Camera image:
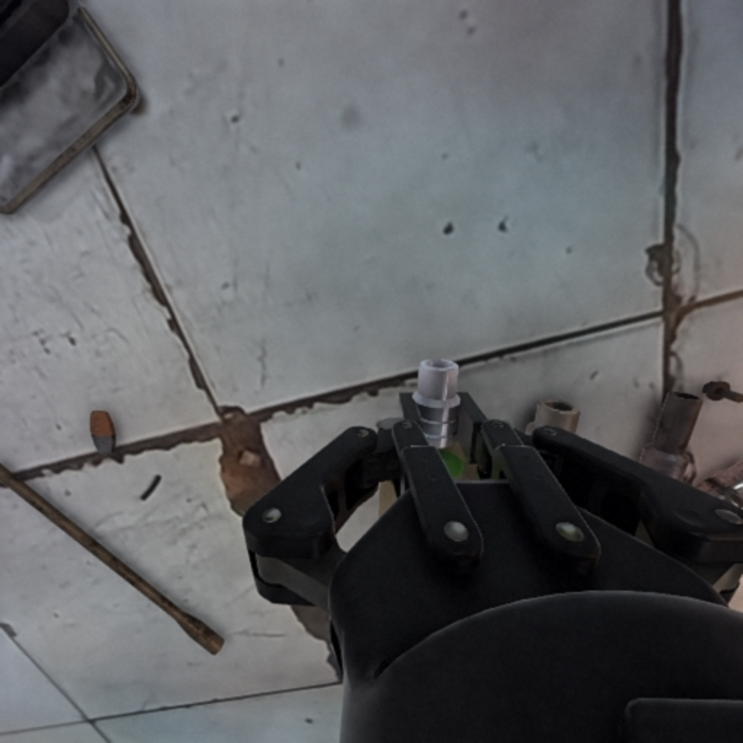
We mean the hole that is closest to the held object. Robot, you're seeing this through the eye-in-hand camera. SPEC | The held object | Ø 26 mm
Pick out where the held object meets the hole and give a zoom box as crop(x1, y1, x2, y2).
crop(350, 350, 520, 520)
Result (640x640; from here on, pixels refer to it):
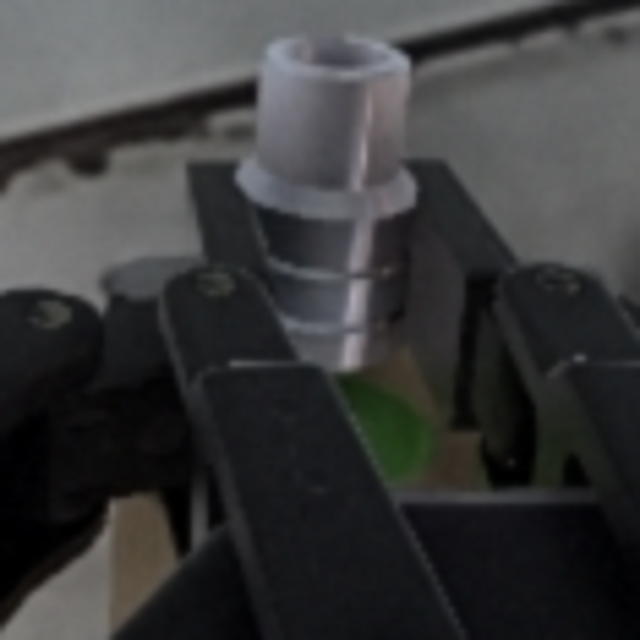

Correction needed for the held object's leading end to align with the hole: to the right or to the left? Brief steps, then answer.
Leading end at (315, 326), hole at (334, 426)
Gap along the axis ≈ 13.9 mm
Pushed straight in, it lands at (309, 406)
Its miss has a component of 26.3 px to the left
Scale that way ≈ 6.85 px/mm
Offset = 26.3 / 6.85 = 3.8 mm
So: right

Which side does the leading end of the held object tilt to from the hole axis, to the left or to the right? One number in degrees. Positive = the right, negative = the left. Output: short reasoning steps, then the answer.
Leading end at (315, 326)
30 mm back along its center line: (329, 136)
If it were straight, that would be at (330, 136)
The difference has a component of 1.1 px to the left
At about 7.3 px/mm, that's 1.1 / 7.3 = 0.2 mm
Its rear end leans asin(0.2 / 30) = 0° that way
So: 0

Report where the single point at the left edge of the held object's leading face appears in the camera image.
(228, 315)

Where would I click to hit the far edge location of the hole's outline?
(337, 377)

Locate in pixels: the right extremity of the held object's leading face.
(406, 337)

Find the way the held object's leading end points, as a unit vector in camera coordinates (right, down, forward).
[0.00, 0.95, 0.31]

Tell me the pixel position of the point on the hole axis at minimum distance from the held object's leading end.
(341, 343)
